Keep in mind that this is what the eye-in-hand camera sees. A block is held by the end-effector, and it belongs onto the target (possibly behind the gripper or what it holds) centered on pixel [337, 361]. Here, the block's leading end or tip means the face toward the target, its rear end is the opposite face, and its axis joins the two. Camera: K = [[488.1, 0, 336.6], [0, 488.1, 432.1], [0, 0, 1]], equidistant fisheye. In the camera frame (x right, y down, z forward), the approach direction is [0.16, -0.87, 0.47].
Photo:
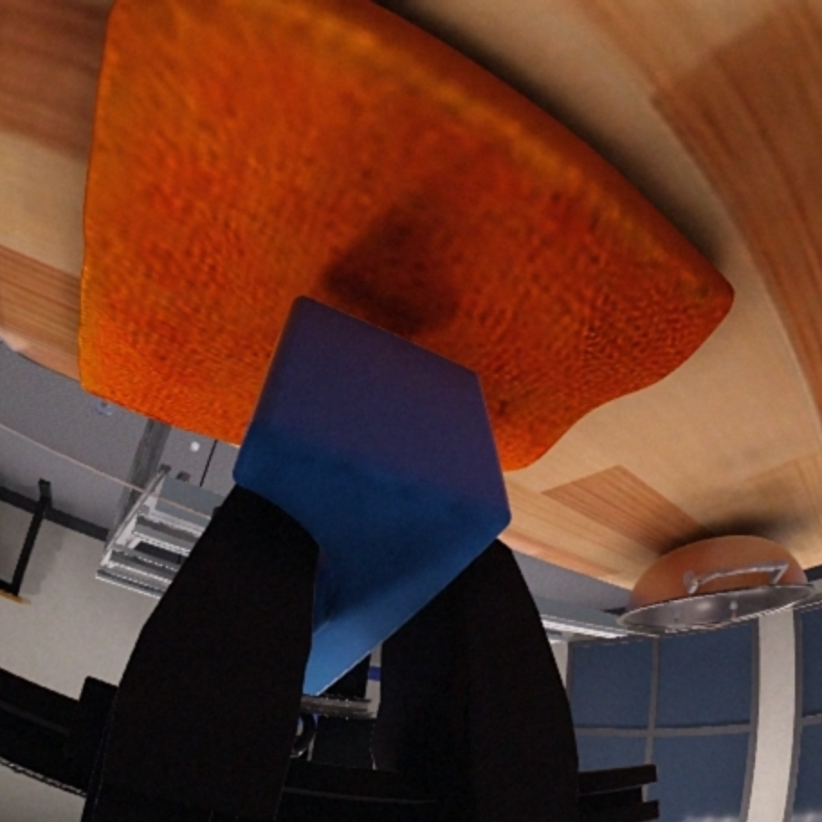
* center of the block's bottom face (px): (317, 466)
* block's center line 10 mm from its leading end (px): (311, 508)
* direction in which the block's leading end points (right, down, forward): [0.08, -0.63, 0.78]
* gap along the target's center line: 17 mm
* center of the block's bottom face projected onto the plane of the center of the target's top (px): (333, 387)
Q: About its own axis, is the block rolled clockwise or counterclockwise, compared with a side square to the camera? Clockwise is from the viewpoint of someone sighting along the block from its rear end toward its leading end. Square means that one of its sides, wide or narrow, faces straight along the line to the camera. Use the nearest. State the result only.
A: clockwise
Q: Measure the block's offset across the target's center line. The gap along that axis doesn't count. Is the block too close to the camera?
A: No.
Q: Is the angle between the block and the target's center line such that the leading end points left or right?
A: left
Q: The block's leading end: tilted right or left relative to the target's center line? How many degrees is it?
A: 2° left
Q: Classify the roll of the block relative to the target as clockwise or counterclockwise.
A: counterclockwise
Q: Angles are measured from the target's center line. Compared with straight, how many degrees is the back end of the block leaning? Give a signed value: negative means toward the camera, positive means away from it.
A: -23°
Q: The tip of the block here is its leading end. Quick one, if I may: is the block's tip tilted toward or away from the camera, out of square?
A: Away
